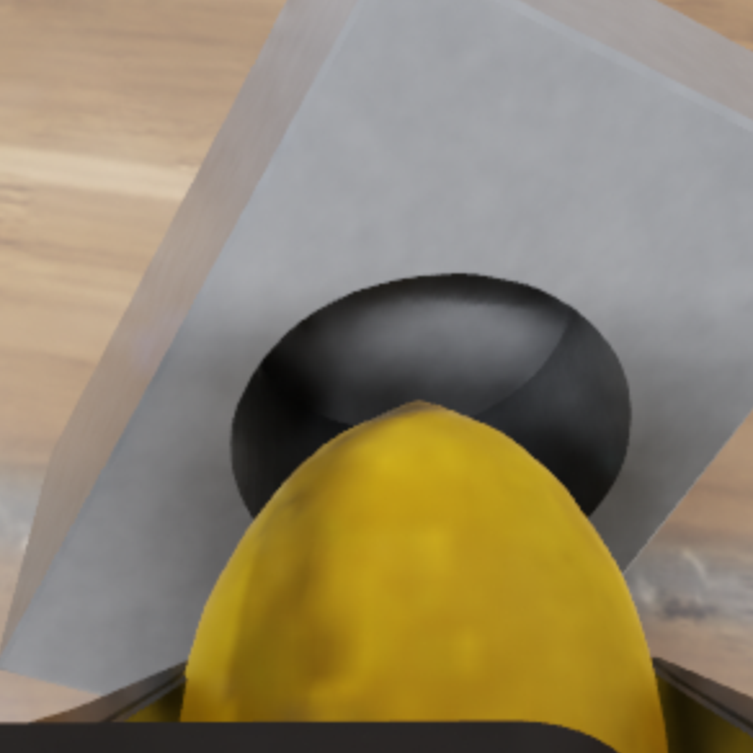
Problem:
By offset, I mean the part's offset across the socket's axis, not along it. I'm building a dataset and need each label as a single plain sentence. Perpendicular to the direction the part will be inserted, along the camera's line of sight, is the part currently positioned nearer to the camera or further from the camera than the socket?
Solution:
It is positioned nearer to the camera.
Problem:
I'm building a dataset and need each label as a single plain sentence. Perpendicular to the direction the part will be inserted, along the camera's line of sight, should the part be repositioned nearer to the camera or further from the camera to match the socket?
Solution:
It should be repositioned further from the camera.
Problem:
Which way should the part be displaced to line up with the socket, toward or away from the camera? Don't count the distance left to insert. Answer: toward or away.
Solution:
away
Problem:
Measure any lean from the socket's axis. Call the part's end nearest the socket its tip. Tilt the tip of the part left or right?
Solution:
Left
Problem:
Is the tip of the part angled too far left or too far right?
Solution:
Too far right
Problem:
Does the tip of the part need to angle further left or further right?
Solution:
Further left
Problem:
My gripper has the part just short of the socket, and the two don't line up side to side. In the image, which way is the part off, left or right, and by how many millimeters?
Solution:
Left, 1.5 mm
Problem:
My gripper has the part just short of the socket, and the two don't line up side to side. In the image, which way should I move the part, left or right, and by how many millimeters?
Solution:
Right, 1.5 mm
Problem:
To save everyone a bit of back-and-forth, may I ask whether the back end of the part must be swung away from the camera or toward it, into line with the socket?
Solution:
Toward
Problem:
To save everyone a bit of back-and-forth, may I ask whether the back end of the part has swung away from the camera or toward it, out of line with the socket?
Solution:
Away
